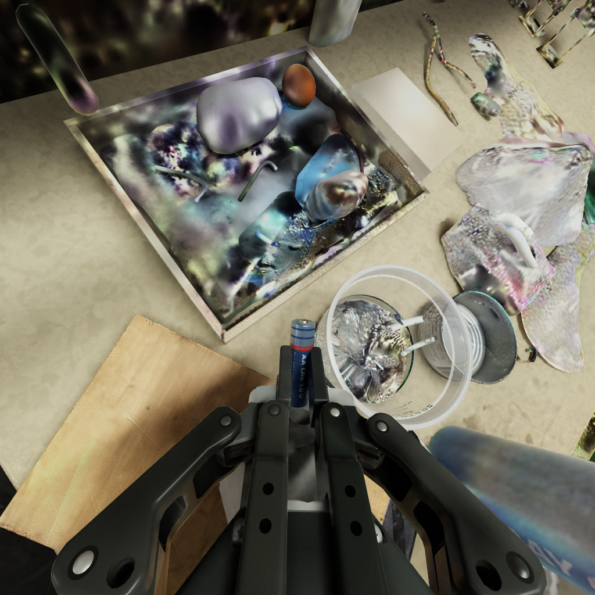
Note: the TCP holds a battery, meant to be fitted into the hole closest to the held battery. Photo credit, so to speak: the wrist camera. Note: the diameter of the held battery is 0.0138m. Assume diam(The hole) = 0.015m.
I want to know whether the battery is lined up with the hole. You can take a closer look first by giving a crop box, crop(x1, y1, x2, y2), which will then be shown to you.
crop(210, 320, 350, 460)
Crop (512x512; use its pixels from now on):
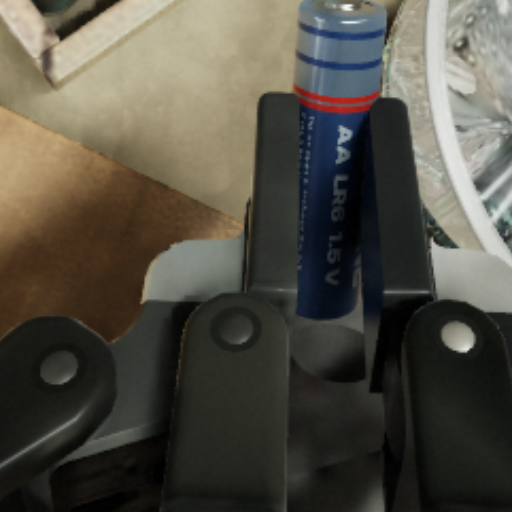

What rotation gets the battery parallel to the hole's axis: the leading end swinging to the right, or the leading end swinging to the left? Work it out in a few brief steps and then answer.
Leading end at (317, 297)
30 mm back along its center line: (332, 123)
If it were straight, that would be at (344, 125)
The difference has a component of 11.9 px to the left
At about 6.34 px/mm, that's 11.9 / 6.34 = 1.9 mm
Its back end leans asin(1.9 / 30) = 4° that way, so its leading end points to the right
So: Left

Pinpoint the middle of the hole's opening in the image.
(335, 351)

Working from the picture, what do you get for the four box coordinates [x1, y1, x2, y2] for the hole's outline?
[289, 323, 381, 382]

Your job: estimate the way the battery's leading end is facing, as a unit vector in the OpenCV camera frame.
[-0.08, 0.98, 0.17]

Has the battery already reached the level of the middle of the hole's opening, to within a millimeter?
No

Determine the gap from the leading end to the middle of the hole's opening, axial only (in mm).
7.8 mm

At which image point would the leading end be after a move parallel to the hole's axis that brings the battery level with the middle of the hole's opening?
(311, 340)
